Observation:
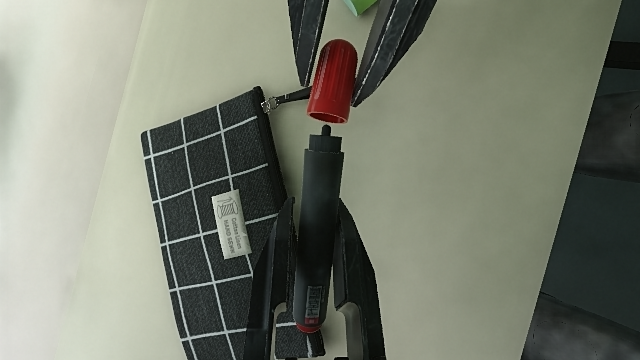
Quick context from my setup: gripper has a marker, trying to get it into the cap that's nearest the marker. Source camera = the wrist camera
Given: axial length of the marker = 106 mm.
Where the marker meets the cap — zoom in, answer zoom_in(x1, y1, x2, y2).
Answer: zoom_in(250, 70, 400, 220)
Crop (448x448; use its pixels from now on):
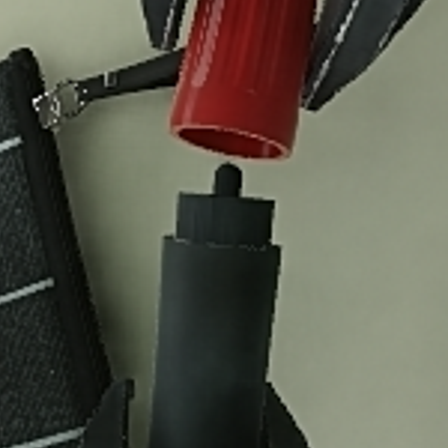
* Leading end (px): (229, 162)
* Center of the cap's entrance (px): (229, 143)
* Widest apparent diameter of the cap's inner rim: 107 px
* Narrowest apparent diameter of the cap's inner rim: 23 px
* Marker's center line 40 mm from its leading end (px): (206, 409)
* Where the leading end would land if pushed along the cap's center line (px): (233, 144)
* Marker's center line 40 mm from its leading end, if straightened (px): (179, 415)

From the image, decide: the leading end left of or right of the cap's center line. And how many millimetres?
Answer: Right, 1 mm

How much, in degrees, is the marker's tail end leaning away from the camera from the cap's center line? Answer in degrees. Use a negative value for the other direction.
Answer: 10.1

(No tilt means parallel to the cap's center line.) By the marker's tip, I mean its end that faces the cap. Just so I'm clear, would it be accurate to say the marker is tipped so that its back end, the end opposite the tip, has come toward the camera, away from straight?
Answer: No

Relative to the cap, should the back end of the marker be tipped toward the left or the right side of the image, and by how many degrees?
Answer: Toward the left side, 6.0 degrees

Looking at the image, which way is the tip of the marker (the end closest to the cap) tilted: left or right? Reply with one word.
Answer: left
